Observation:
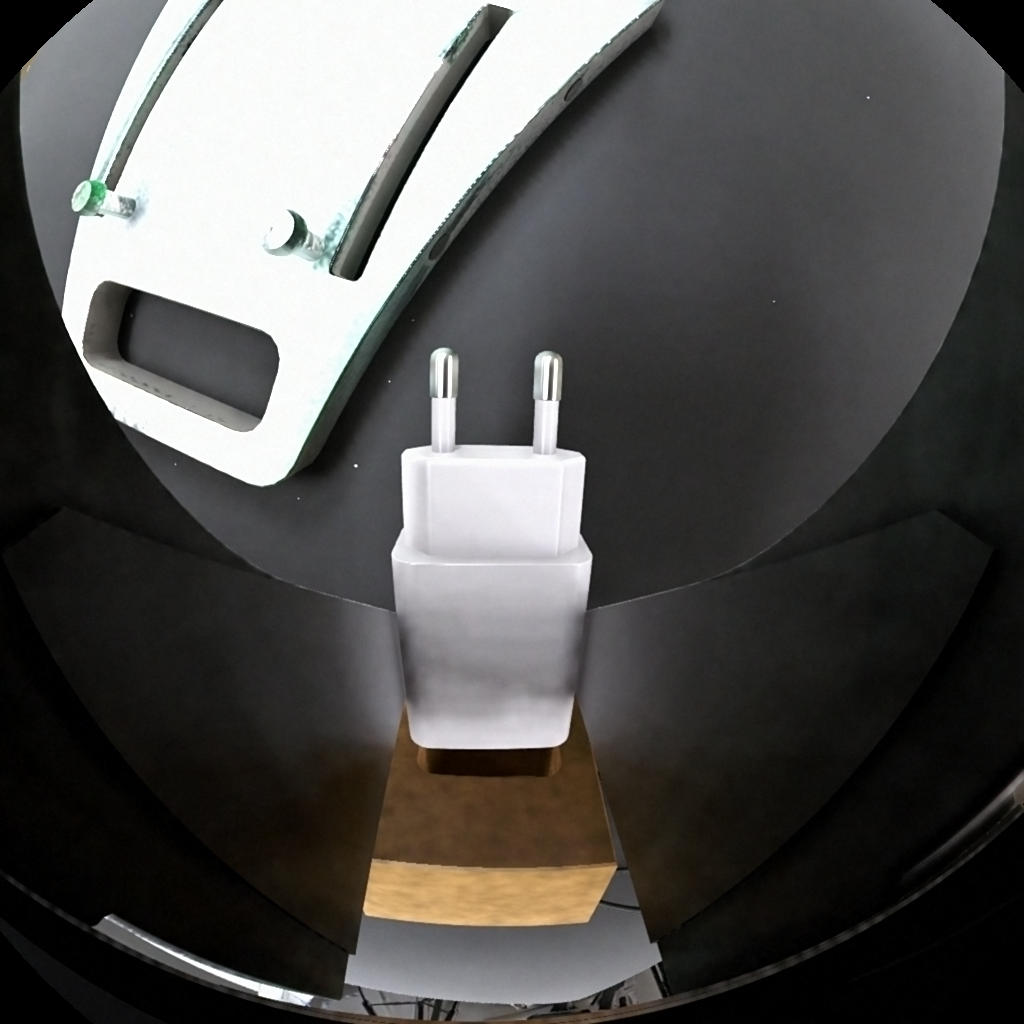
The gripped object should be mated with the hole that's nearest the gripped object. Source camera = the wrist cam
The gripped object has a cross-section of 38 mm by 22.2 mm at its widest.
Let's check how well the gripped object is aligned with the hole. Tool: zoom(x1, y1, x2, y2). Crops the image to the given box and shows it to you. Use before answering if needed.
zoom(250, 240, 880, 870)
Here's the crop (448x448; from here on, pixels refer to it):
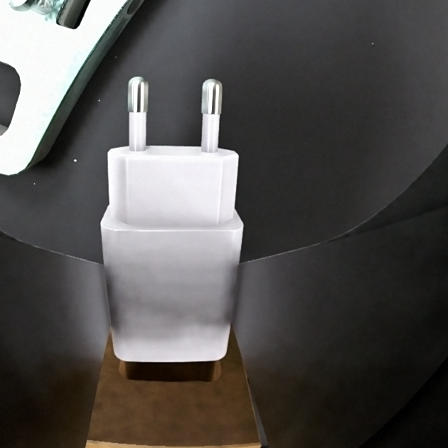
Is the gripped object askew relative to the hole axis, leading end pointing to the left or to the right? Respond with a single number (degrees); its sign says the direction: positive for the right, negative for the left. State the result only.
0.9
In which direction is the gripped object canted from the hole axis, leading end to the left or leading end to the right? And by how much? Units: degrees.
right, 0.9°
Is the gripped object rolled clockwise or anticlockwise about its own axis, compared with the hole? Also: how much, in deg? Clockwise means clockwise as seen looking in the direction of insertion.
anticlockwise, 2.1°
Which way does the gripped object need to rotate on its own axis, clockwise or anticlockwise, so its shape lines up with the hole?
clockwise
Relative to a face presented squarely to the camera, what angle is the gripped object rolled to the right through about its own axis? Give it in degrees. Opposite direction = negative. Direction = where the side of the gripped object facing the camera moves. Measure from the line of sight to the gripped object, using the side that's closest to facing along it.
1.8
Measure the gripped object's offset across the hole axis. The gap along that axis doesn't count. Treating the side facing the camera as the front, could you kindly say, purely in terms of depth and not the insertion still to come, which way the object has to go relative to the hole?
Toward the back
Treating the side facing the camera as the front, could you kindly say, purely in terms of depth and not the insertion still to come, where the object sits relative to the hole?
In front of it
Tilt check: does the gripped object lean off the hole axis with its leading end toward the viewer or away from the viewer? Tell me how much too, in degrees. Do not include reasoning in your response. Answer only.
toward, 0.8°
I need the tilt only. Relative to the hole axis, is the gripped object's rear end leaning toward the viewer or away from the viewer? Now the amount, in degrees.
away, 0.8°
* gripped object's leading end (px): (170, 339)
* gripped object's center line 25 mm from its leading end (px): (170, 281)
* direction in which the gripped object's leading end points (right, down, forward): [-0.04, 0.95, 0.31]
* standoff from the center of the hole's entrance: 18.0 mm
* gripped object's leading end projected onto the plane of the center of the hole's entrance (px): (169, 370)
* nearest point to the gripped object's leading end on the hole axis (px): (171, 327)
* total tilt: 1.1°
